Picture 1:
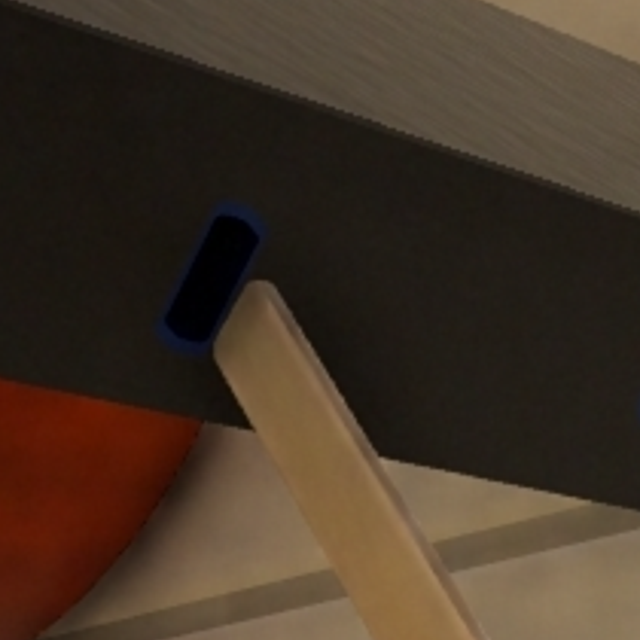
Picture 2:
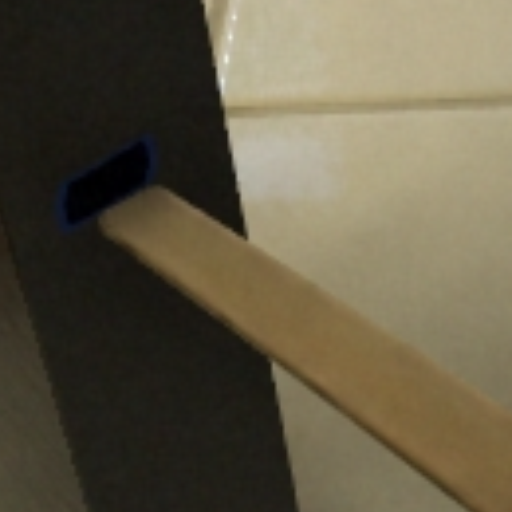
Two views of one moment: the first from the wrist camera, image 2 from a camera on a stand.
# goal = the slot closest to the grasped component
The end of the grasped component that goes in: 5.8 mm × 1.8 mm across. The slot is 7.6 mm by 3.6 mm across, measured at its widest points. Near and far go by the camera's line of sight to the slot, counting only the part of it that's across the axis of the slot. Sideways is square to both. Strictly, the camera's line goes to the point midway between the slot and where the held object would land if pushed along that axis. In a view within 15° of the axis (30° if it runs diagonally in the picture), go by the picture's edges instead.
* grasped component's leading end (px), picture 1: (239, 315)
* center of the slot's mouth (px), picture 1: (211, 279)
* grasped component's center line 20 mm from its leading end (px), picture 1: (372, 541)
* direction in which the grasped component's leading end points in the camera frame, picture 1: [-0.39, -0.68, 0.61]
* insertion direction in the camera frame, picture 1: [-0.59, -0.61, 0.53]
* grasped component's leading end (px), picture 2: (128, 206)
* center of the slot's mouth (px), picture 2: (107, 183)
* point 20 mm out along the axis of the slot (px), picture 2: (300, 326)
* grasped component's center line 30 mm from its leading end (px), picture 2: (394, 412)
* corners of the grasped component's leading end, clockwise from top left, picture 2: (93, 216), (158, 181), (163, 196), (99, 231)
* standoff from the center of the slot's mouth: 0.31 cm
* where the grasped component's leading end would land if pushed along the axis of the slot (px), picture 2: (103, 187)
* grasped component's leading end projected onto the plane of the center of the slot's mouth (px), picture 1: (209, 286)
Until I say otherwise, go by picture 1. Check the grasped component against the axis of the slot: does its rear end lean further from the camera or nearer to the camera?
nearer
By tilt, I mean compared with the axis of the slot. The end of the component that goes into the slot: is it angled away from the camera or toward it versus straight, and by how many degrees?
Away from the camera, 8°
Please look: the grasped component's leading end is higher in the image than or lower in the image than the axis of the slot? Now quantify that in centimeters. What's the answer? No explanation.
lower, 0.03 cm
